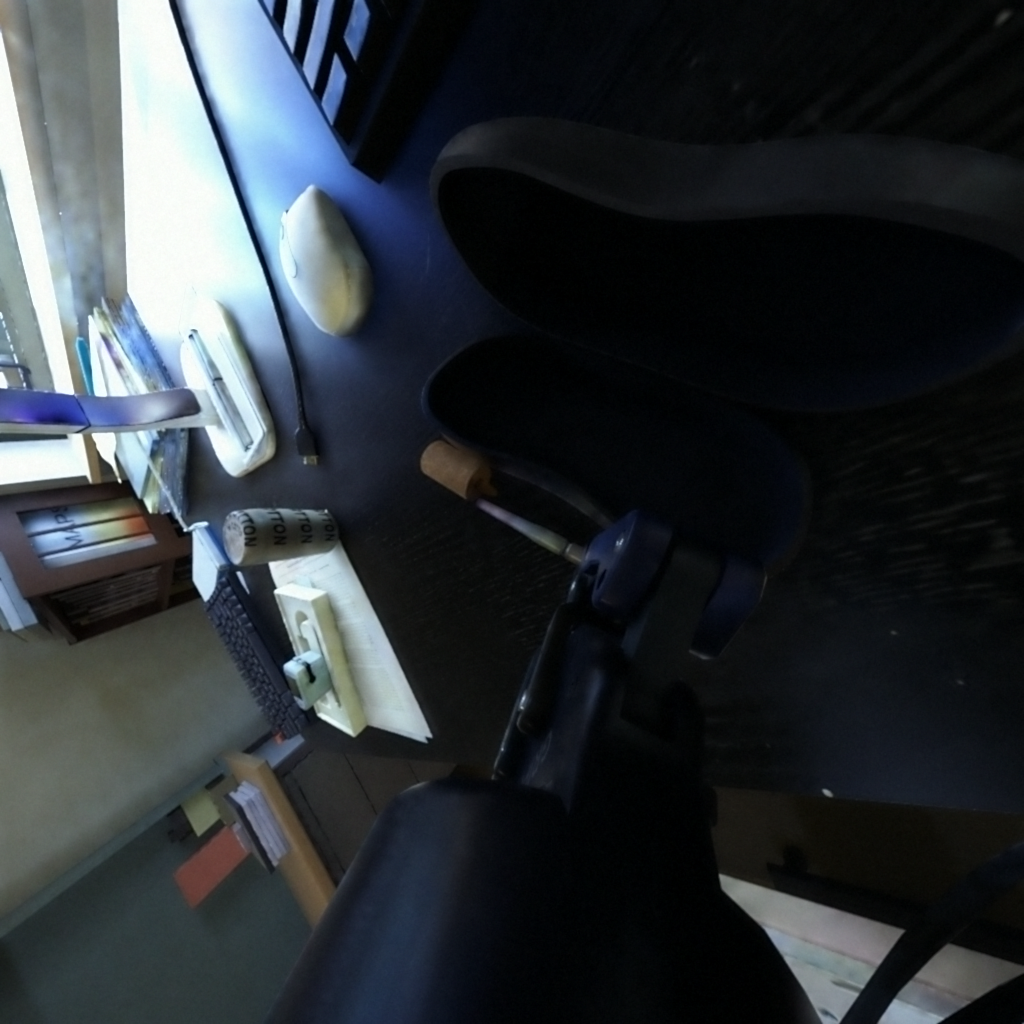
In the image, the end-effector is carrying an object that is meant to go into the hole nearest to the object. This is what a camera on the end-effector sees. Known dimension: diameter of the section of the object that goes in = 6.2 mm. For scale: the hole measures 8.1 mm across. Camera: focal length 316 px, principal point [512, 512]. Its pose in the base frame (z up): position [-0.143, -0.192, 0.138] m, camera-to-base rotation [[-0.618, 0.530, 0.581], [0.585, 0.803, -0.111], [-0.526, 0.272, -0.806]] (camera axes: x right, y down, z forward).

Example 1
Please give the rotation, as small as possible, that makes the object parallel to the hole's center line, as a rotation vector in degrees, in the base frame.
[4, 2, -1]
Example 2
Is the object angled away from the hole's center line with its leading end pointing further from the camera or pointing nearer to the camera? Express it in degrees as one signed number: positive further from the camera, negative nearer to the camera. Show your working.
If it were straight, the object would be seen about 63° from end-on
It's seen about 66° from end-on
Its back end leans 66 - 63 = 3° further from the camera, so its leading end points nearer to the camera
Final answer: -3
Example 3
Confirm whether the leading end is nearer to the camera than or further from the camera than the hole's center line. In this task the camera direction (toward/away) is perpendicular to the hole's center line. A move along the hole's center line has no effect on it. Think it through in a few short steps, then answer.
Leading end at [477, 501], hole at [478, 483]
Gap along the axis ≈ 1.2 mm
Pushed straight in, it lands at [475, 500]
Its miss has a component of 6.0 px further from the camera
Scale that way ≈ 0.79 px/mm
Offset = 6.0 / 0.79 = 7.6 mm
Final answer: Further
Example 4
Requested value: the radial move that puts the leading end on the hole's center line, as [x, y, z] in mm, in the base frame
[-10.8, -5.4, 1.6]
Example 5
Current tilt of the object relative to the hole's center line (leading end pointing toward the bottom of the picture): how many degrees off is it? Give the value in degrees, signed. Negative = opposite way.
+3
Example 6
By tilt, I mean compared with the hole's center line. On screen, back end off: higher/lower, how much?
Higher, 3°
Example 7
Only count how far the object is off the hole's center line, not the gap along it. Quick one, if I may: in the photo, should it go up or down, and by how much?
Up, 9.5 mm
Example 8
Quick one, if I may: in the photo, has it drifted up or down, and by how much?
Down, 9.5 mm
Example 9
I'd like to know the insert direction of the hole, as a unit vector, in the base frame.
[0.45, -0.89, 0.00]
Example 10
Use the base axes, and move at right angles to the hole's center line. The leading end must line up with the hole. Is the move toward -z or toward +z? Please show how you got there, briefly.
Move toward the bottom of the picture ≈ -9.5 mm, along [0.77, 0.39, 0.51]
Move further from the camera ≈ -7.5 mm, along [0.45, 0.23, -0.86]
z: -9.5 × 0.51 + -7.5 × -0.86 = 1.6 mm
Final answer: +z
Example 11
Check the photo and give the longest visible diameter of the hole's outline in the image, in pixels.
14
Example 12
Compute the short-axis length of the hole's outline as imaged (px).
7
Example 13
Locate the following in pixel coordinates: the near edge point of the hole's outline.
[475, 482]
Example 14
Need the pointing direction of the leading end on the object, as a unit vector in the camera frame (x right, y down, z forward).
[-0.84, -0.44, 0.31]
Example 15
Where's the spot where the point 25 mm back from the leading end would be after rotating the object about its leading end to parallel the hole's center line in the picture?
[509, 521]
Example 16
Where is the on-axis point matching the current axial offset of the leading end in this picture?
[480, 484]
